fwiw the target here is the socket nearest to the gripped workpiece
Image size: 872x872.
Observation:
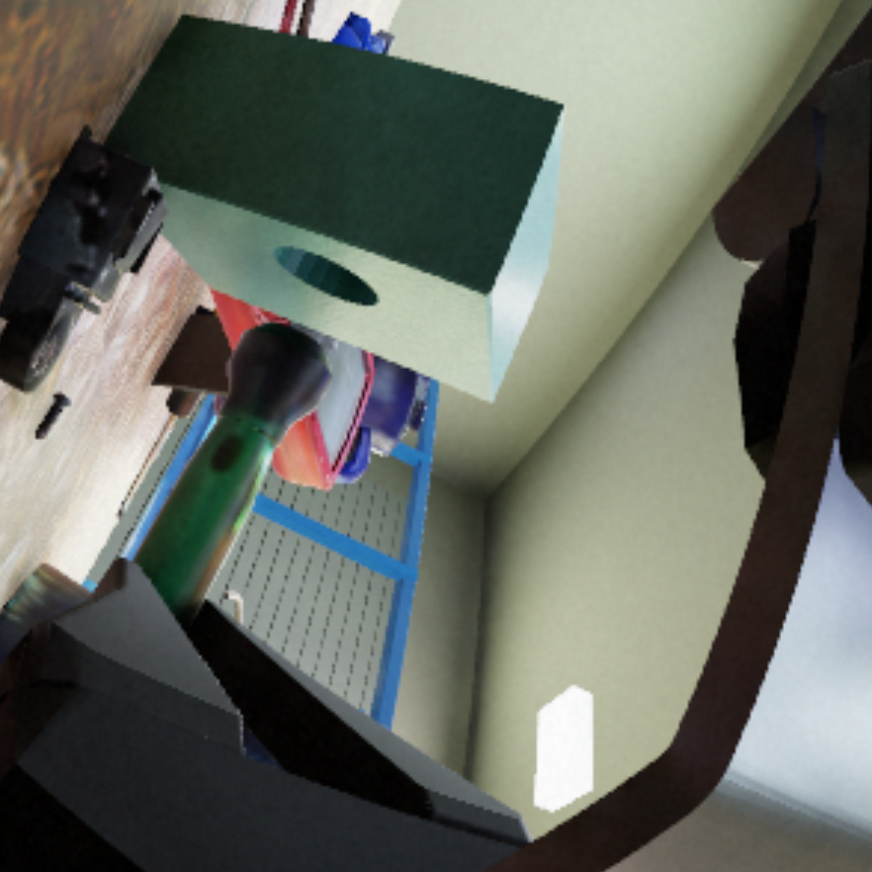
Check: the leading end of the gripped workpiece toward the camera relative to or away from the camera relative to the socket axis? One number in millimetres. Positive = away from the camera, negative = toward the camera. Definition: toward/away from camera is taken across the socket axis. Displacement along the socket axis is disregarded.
13
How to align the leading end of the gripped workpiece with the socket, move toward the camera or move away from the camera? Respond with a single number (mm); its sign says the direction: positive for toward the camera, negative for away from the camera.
13
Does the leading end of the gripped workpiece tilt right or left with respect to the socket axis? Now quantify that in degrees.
1° right
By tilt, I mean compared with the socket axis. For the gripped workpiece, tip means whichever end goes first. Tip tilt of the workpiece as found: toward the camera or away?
As found, the tip is tilted 6° away from the camera.
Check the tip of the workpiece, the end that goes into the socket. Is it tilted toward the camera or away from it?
Away from it
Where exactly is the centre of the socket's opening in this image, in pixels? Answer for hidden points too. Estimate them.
(325, 277)
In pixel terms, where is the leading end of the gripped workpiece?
(295, 340)
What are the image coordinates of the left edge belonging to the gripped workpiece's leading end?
(259, 321)
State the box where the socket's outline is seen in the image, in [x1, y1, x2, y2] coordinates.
[272, 246, 379, 305]
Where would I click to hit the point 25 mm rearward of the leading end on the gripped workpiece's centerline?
(235, 455)
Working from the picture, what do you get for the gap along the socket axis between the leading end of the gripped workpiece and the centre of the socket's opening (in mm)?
10
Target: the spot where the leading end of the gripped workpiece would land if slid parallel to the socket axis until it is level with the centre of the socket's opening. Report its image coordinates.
(318, 294)
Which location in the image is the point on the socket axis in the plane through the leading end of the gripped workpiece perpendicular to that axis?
(301, 327)
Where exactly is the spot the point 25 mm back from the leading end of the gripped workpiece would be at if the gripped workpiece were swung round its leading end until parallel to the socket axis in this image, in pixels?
(237, 457)
